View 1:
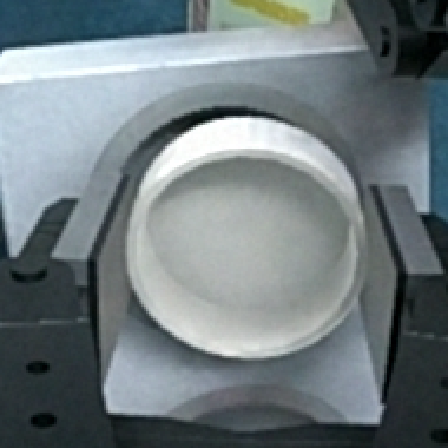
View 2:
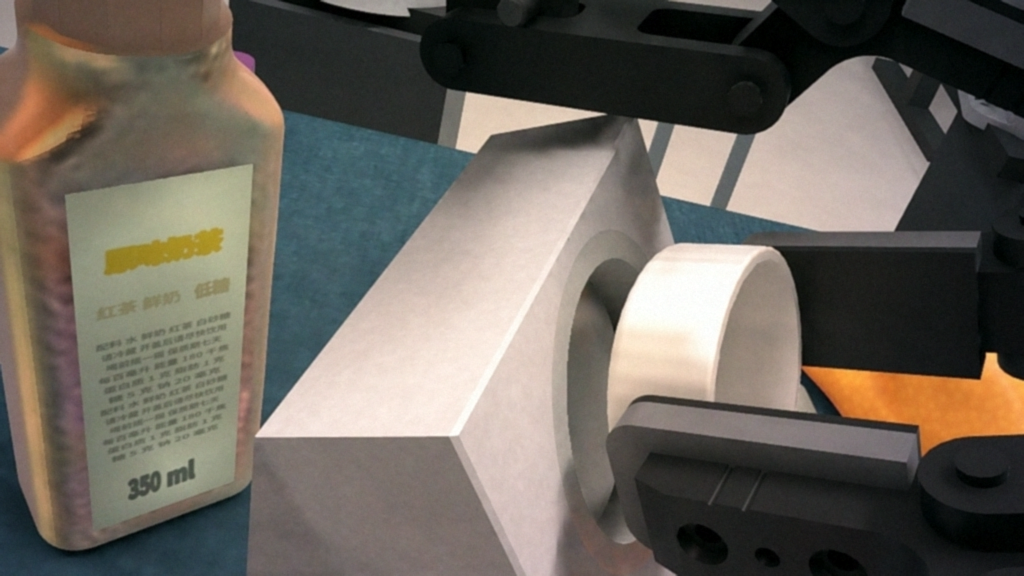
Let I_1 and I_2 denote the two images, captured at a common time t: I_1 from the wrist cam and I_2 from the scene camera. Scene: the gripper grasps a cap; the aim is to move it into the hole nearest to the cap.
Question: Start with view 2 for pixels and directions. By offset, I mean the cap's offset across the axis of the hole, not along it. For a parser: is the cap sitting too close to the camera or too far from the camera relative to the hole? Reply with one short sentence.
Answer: It is too far from the camera.
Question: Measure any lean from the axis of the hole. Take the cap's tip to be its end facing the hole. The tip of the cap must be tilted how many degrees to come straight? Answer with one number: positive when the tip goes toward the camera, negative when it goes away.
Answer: +5°
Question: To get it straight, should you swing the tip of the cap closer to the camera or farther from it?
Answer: closer
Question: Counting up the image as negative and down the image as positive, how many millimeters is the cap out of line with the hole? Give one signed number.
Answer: -4 mm
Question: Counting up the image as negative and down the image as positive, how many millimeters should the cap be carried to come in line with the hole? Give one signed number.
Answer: +4 mm
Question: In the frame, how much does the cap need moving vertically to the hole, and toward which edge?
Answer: 4 mm, toward the bottom edge
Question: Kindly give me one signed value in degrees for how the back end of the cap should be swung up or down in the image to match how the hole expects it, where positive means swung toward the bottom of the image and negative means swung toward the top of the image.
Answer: -9°
